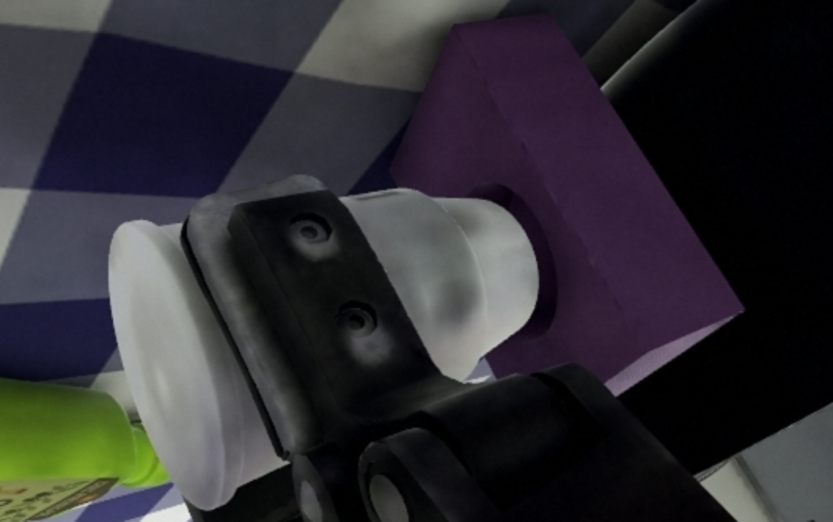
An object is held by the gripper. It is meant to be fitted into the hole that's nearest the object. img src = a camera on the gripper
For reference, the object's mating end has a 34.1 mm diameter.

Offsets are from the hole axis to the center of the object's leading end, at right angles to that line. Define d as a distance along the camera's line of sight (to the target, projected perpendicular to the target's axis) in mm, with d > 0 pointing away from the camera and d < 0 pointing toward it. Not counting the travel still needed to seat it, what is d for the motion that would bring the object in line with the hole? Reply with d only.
10.2
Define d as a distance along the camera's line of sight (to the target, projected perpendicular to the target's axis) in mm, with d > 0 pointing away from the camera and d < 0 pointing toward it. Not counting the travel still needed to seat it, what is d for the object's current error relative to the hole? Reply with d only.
-10.2
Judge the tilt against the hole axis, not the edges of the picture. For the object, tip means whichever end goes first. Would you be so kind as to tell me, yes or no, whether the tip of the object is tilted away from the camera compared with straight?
Yes
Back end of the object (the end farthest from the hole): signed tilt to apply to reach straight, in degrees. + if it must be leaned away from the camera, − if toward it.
8°
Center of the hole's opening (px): (503, 264)
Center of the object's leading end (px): (494, 265)
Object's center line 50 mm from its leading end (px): (279, 331)
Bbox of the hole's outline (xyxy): [457, 183, 557, 343]
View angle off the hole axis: 57°
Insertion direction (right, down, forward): [0.84, -0.25, 0.48]
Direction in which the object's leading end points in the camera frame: [0.77, -0.23, 0.60]
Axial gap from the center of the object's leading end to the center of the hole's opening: 8.6 mm
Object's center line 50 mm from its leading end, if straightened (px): (267, 336)
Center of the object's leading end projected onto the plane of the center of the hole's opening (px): (527, 255)
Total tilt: 8°
